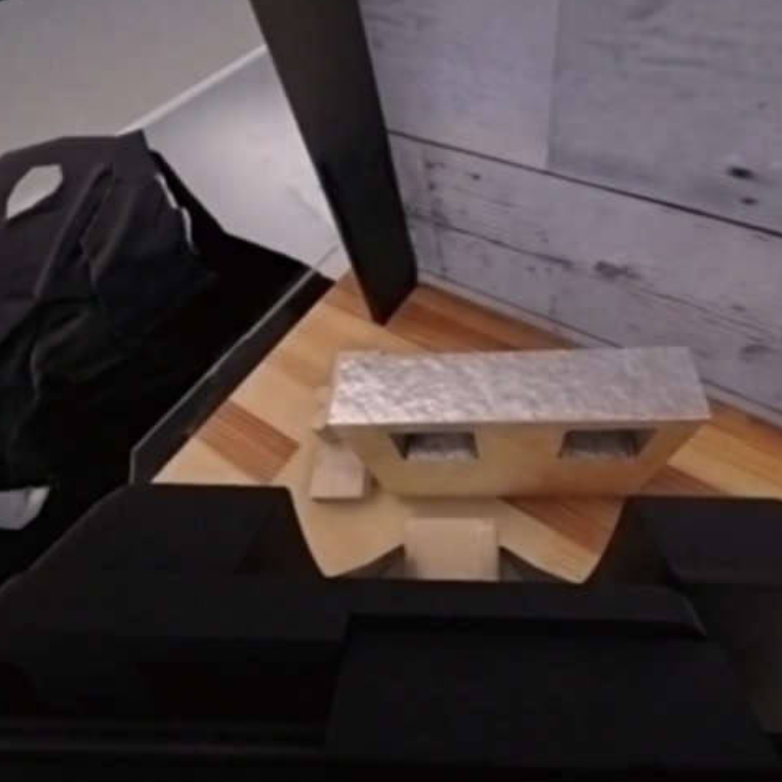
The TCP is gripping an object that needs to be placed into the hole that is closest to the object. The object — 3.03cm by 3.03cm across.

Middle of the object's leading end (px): (455,525)
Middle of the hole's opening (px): (435,447)
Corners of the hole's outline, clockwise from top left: (387,433), (474,431), (478,459), (403,460)
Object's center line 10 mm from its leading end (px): (454,557)
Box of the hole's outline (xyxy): [387, 431, 478, 460]
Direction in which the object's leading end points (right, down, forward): [0.02, -0.81, 0.59]
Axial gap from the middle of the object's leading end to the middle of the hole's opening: 27.9 mm
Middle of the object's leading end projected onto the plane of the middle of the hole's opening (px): (456,447)

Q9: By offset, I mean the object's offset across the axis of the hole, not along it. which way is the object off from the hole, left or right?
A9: right

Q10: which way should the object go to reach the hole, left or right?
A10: left

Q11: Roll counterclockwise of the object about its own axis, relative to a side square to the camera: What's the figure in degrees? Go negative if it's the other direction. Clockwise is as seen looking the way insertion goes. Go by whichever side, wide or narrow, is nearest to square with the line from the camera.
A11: +5

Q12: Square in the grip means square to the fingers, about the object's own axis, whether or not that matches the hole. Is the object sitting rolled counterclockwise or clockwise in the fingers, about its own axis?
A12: Counterclockwise
